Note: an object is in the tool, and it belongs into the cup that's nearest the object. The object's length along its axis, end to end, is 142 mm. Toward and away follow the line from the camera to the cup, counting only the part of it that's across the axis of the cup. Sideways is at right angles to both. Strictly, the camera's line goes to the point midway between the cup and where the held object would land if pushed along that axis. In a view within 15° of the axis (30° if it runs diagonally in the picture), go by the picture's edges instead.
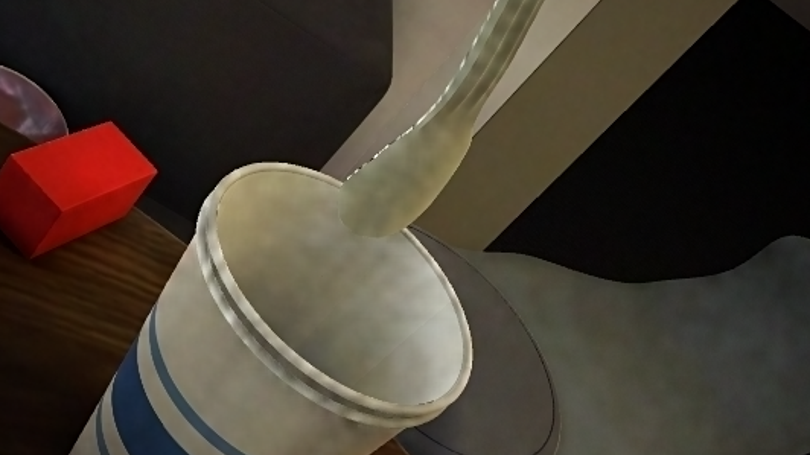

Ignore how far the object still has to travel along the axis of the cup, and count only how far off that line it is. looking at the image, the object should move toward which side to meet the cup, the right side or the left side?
the right side

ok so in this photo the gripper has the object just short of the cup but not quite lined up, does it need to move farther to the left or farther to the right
farther to the right

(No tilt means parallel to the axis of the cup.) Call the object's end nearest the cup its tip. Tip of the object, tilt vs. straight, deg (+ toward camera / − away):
-22°

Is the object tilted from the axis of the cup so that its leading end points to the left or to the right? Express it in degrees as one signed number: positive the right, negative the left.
7

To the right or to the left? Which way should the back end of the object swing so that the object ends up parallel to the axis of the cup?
Right

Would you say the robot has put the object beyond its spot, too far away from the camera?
No
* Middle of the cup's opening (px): (347, 278)
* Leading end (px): (381, 235)
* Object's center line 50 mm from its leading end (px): (452, 117)
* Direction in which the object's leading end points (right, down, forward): [-0.29, 0.53, 0.80]
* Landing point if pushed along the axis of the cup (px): (339, 280)
